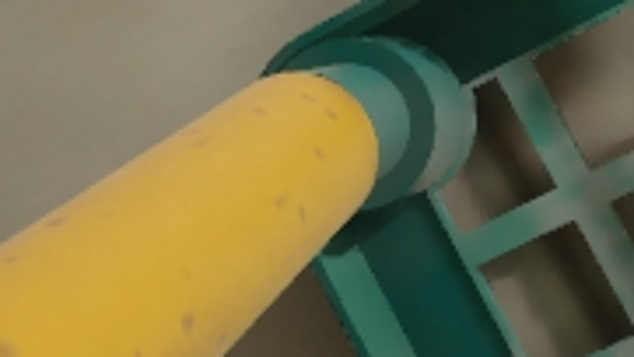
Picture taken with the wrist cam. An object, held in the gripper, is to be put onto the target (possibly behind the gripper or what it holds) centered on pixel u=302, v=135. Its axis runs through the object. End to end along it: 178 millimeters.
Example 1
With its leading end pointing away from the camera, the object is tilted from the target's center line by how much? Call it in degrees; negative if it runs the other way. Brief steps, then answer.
Leading end at (295, 153)
50 mm back along its center line: (188, 243)
If it were straight, that would be at (155, 186)
The difference has a component of 17.2 px closer to the camera
At about 9.67 px/mm, that's 17.2 / 9.67 = 1.8 mm
Its tail end leans asin(1.8 / 50) = 2° that way, so its leading end points farther from the camera
So: 2
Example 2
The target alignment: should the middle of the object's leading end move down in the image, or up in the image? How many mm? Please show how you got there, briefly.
Leading end at (295, 153), target at (302, 135)
Gap along the axis ≈ 9.4 mm
Pushed straight on, it lands at (316, 148)
Its miss has a component of 15.7 px down in the image
Scale that way ≈ 8.1 px/mm
Offset = 15.7 / 8.1 = 1.9 mm
So: up, 1.9 mm
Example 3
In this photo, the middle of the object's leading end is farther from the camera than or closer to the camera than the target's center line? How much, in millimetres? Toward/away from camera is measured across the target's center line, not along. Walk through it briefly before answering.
Leading end at (295, 153), target at (302, 135)
Gap along the axis ≈ 9.4 mm
Pushed straight on, it lands at (316, 148)
Its miss has a component of 9.9 px closer to the camera
Scale that way ≈ 7.94 px/mm
Offset = 9.9 / 7.94 = 1.2 mm
So: closer, 1.2 mm
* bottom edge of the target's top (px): (317, 197)
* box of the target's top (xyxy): [242, 72, 365, 196]
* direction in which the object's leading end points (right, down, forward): [0.40, -0.15, 0.91]
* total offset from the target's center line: 2.3 mm
